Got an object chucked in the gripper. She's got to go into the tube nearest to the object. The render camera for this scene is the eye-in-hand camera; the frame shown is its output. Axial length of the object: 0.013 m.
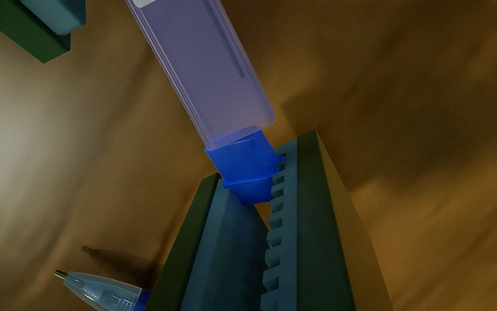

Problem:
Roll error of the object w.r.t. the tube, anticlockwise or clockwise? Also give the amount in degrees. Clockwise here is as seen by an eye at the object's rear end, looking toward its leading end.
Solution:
19° anticlockwise

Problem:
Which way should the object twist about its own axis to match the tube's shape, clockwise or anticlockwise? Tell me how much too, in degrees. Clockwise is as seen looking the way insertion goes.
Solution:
19° clockwise

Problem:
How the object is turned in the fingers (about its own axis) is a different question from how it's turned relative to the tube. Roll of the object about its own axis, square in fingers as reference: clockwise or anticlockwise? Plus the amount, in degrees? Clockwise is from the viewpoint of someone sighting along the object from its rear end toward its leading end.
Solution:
18° anticlockwise

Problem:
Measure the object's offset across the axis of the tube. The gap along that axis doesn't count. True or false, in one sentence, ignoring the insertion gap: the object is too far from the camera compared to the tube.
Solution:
True, it is too far from the camera.

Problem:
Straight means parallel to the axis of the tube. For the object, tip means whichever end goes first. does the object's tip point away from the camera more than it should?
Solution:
no

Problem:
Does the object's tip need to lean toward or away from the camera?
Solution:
It needs to lean away from the camera.

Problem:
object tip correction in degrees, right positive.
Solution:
4

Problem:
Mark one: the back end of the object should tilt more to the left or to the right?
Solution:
left
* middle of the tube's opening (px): (242, 132)
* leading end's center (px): (230, 137)
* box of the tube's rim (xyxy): [212, 115, 272, 149]
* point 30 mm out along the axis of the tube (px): (324, 288)
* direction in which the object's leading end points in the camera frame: [-0.46, -0.71, -0.53]

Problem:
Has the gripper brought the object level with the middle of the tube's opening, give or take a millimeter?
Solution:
yes
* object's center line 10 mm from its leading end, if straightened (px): (258, 190)
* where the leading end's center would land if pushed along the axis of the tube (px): (227, 132)
